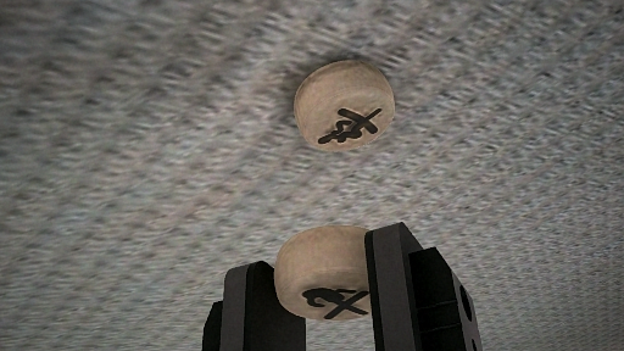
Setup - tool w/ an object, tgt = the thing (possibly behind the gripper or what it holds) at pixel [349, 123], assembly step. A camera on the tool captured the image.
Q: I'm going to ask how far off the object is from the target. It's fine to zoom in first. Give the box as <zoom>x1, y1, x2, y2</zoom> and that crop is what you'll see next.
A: <zoom>130, 51, 430, 351</zoom>
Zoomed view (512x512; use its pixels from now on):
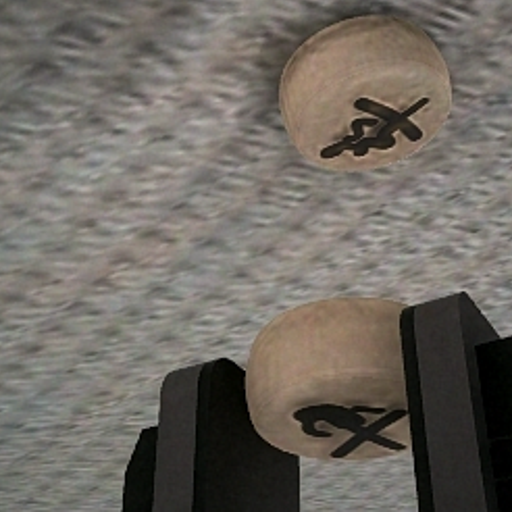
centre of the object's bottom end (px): (348, 342)
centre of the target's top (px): (374, 124)
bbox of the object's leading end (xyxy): [251, 291, 447, 386]
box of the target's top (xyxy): [294, 66, 451, 175]
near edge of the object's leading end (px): (330, 292)
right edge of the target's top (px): (453, 98)
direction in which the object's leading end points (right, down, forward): [-0.03, -0.81, 0.58]
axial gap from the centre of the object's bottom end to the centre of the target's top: 0.035 m
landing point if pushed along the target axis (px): (286, 124)
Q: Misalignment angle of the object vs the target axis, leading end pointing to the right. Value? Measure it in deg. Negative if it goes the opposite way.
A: 11
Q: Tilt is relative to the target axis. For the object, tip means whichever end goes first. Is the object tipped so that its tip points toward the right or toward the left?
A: Its tip points toward the right.
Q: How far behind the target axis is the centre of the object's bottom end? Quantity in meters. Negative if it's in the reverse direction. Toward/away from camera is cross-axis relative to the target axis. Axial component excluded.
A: -0.006
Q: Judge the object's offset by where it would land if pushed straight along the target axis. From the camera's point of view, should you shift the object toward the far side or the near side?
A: The far side
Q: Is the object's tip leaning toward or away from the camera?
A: It's leaning away from the camera.
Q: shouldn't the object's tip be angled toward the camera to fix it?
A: yes
